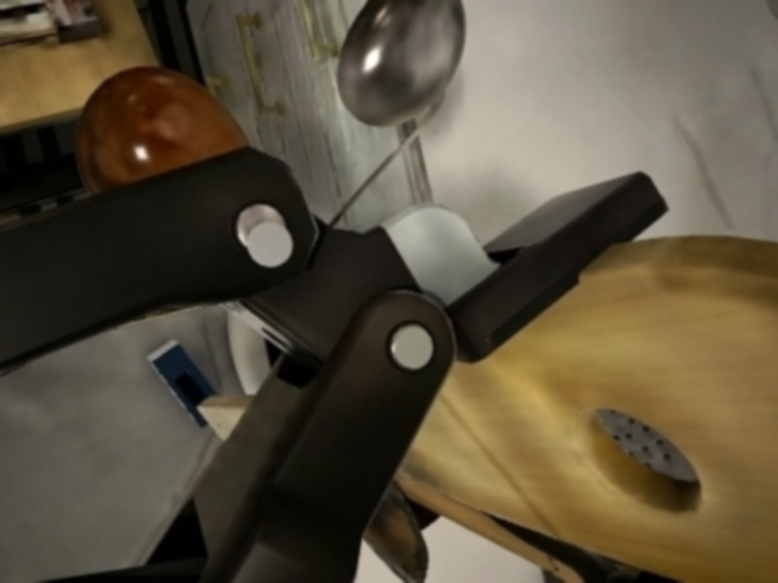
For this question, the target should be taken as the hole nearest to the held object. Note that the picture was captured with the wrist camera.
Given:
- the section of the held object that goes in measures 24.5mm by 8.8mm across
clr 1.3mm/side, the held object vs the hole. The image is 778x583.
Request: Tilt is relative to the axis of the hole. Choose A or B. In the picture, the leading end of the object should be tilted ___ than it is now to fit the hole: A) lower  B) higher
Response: B
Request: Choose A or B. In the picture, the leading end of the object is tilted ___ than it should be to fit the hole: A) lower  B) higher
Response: A
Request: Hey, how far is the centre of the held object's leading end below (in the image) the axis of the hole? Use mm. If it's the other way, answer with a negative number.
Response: -1.0
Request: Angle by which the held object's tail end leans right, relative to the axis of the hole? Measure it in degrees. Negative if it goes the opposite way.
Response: 4
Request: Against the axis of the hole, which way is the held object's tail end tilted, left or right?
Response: right
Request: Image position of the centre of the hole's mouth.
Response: (192, 390)
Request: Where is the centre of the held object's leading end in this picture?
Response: (216, 419)
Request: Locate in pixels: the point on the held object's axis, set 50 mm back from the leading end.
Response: (244, 419)
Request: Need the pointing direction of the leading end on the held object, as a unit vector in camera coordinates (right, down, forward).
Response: [-0.49, 0.18, 0.85]
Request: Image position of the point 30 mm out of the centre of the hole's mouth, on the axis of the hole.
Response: (199, 396)
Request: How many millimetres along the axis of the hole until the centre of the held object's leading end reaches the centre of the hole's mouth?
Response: Hard to tell when looking along the axis: about 106 to 152 mm. A side view would settle it.
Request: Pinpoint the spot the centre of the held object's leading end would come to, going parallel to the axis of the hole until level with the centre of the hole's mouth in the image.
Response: (184, 389)
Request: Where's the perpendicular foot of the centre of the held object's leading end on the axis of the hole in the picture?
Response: (227, 420)
